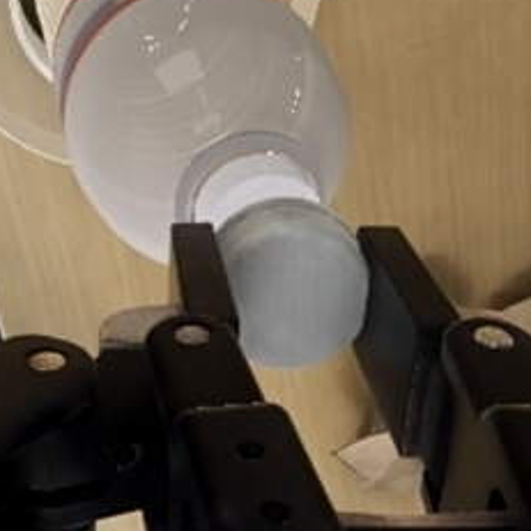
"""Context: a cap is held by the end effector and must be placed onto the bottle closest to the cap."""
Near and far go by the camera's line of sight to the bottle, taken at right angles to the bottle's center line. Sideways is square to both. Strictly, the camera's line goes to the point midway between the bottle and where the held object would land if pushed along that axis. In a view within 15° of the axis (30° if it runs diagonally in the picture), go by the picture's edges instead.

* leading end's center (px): (281,270)
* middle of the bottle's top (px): (265,231)
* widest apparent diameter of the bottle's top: 124 px
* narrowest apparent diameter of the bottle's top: 105 px
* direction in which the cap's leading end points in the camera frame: [-0.02, -0.37, 0.93]
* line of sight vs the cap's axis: 28.0 degrees
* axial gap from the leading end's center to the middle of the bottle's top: 7.5 mm
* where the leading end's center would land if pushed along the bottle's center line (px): (269,250)
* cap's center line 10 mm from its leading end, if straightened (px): (298,300)
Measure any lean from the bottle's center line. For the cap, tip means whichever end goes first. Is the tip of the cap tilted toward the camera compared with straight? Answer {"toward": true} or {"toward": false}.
{"toward": false}
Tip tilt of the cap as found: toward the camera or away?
As found, the tip is tilted 6.9° away from the camera.
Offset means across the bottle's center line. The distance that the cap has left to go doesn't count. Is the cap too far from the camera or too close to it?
Too far from the camera, by 3.9 mm.
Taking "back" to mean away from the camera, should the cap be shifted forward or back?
forward
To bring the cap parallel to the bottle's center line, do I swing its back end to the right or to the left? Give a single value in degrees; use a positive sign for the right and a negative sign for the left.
4.7
